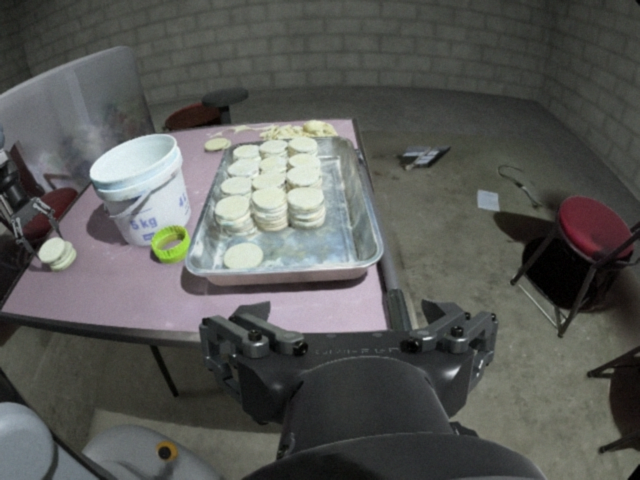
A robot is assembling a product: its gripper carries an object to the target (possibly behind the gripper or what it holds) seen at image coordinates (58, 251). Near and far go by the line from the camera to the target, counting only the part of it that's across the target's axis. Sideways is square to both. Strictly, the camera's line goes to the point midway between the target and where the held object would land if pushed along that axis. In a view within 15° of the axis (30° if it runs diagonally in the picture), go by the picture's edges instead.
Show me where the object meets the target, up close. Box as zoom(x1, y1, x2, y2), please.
zoom(0, 220, 100, 320)
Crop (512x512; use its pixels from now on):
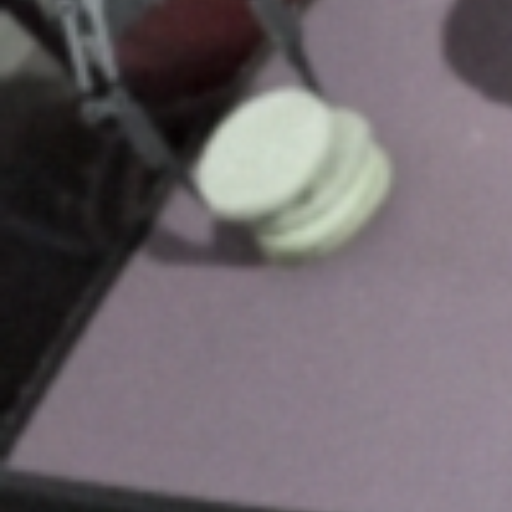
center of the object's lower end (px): (269, 160)
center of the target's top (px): (298, 160)
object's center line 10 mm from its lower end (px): (259, 145)
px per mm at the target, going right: 2.1
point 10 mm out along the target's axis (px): (287, 144)

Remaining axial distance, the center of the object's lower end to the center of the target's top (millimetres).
Hard to tell at this size: probably 0 to 69 mm. A closer look would settle it.
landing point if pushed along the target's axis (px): (278, 174)

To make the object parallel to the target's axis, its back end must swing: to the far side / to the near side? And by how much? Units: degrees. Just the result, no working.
far side, 8.6°

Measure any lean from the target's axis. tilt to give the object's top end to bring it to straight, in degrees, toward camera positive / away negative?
-8.6°
